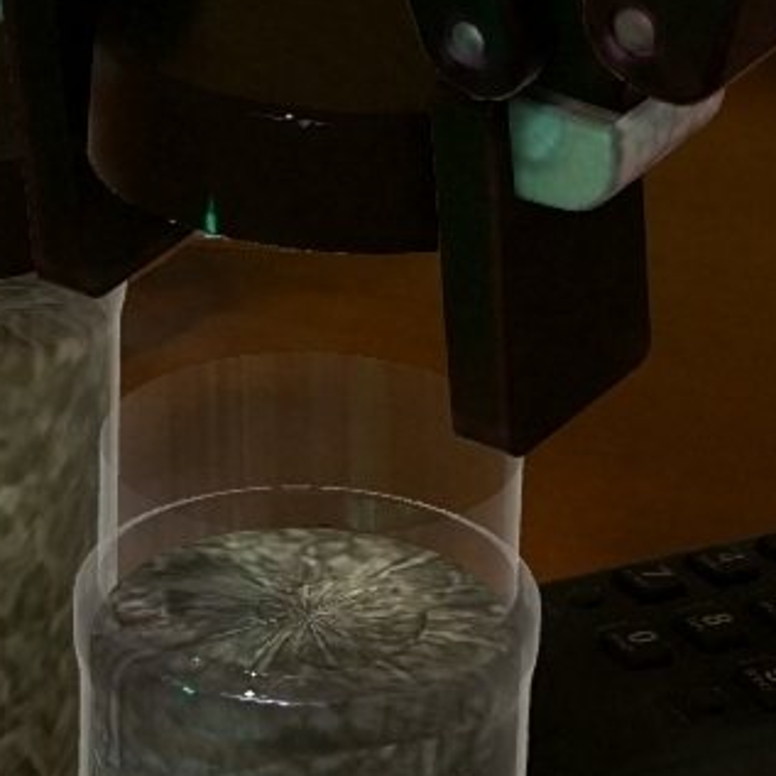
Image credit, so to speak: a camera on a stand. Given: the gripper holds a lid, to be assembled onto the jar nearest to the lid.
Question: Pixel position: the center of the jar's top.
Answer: (308, 580)
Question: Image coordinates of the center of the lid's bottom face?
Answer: (332, 166)
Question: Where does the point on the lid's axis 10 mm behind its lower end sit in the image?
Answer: (340, 62)
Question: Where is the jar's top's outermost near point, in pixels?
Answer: (304, 689)
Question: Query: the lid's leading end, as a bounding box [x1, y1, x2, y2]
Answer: [87, 83, 577, 255]
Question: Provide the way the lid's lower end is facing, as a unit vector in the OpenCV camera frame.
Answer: [-0.07, 0.92, 0.39]
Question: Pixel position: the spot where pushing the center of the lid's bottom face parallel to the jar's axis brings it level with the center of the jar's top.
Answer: (320, 596)
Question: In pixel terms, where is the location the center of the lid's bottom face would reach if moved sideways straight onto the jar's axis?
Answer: (319, 152)
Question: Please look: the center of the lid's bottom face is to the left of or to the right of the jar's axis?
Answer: right
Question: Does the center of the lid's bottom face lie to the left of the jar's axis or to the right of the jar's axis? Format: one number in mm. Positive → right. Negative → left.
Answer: 1.2
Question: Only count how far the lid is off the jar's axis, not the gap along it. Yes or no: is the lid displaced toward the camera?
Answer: Yes
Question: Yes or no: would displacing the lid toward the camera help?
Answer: No
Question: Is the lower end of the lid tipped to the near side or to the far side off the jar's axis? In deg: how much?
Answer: near side, 3 deg
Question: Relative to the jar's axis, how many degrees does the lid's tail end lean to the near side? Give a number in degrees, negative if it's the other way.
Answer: -3
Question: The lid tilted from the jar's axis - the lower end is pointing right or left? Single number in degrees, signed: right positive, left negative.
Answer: -3
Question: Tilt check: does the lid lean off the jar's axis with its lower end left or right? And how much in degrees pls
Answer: left, 3 deg
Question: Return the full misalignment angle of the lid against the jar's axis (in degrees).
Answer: 4 deg
